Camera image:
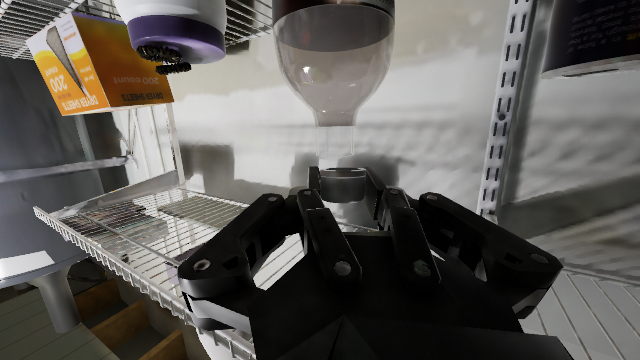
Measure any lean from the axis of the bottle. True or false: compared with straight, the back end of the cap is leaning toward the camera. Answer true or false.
true

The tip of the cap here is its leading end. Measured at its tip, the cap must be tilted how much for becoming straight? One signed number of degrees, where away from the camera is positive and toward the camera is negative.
-7°

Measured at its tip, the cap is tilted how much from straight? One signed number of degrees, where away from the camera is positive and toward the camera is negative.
+7°

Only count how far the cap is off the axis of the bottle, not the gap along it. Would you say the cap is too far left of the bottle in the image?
No

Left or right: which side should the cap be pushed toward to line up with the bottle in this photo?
left

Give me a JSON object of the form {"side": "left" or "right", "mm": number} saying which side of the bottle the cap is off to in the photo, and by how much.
{"side": "right", "mm": 5}
